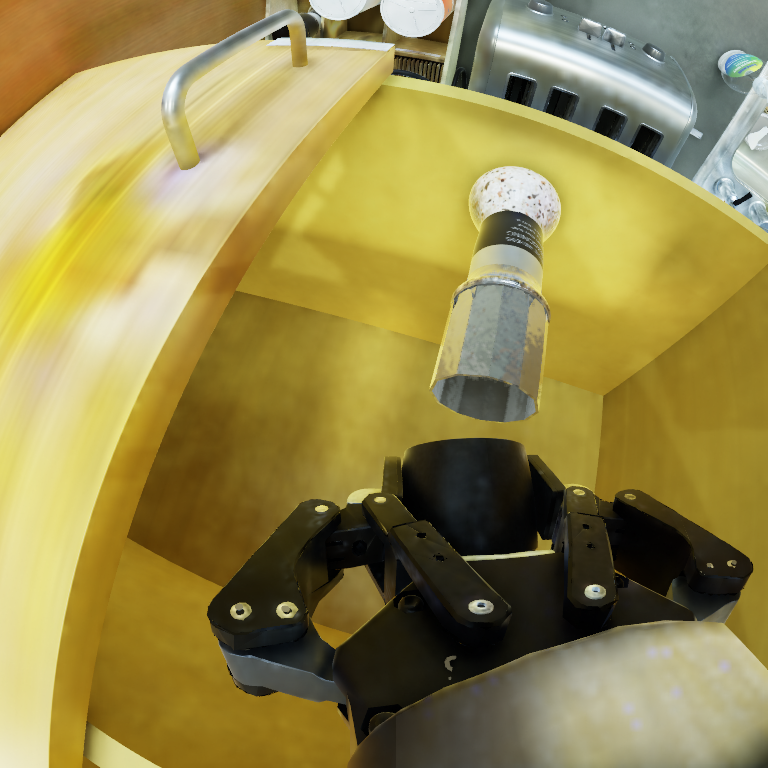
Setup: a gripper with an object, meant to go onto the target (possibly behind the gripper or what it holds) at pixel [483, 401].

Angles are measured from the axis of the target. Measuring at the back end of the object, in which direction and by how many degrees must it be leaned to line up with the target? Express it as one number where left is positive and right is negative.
+15°
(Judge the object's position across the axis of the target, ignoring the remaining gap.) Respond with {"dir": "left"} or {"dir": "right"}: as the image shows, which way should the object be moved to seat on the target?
{"dir": "right"}
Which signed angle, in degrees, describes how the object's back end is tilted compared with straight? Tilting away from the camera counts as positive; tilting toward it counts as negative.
+5°
